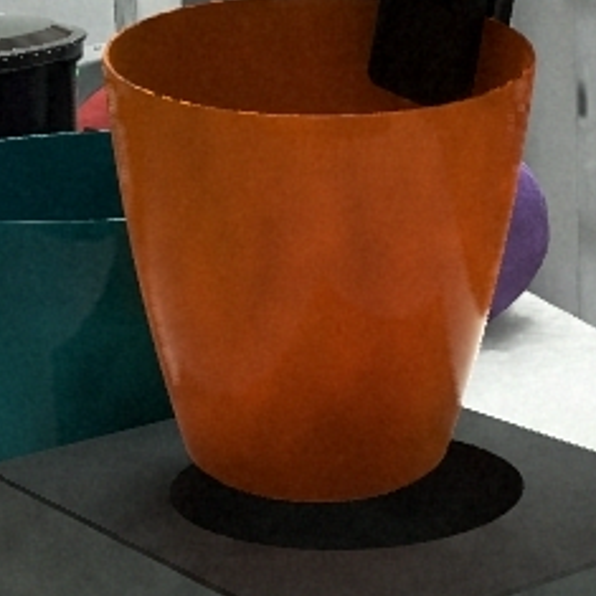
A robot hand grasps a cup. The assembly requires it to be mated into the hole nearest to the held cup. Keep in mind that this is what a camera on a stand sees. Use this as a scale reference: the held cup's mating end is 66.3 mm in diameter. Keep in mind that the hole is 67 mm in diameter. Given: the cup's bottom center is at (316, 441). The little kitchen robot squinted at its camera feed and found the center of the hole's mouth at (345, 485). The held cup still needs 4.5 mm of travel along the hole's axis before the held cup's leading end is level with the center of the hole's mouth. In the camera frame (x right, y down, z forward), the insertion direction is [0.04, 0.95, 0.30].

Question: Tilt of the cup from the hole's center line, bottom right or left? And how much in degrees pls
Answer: 2° left

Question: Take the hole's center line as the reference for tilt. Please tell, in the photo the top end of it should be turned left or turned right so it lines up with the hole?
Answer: left

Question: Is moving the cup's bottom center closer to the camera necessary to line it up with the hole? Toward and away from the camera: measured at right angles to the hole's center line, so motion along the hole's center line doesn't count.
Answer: yes

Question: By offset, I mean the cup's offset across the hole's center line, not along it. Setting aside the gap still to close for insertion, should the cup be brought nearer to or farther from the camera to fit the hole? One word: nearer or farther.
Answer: nearer

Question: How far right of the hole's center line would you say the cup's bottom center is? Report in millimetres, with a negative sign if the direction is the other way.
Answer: -5.4

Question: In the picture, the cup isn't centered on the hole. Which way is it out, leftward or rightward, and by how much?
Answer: Leftward, 5.4 mm

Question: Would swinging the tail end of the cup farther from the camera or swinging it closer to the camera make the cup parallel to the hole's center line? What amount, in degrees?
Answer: 9° farther

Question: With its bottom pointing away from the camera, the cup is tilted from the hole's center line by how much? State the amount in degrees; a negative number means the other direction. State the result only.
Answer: 9

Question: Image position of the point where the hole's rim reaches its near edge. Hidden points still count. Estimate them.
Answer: (348, 550)

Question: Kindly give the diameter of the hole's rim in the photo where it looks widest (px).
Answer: 355

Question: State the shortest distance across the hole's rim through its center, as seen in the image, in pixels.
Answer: 120

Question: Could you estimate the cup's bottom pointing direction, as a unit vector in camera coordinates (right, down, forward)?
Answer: [0.01, 0.90, 0.44]

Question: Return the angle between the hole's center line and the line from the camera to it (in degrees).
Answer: 70

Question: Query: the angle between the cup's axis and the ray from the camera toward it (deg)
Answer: 63

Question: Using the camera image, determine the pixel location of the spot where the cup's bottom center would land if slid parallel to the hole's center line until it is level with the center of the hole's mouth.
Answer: (316, 463)
